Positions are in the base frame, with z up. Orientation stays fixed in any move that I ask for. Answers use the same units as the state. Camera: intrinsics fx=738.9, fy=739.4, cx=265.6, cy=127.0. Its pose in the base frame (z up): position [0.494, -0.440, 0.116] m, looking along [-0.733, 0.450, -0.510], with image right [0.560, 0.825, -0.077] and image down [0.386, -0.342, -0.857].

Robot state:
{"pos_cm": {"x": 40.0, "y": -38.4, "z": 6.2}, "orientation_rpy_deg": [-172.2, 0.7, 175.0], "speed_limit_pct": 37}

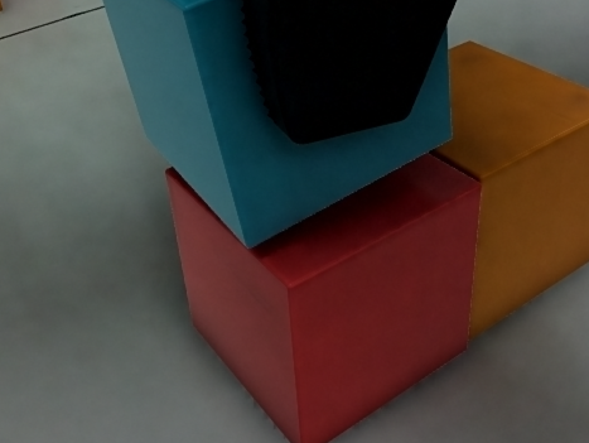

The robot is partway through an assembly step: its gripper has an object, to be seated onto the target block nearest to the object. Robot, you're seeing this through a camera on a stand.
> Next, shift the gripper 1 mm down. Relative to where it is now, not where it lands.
{"x": 0.0, "y": 0.0, "z": -0.1}
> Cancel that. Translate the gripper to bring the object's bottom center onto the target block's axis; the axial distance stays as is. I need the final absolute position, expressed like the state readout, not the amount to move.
{"x": 40.6, "y": -38.3, "z": 6.2}
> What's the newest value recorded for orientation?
[-172.2, 0.7, 175.0]
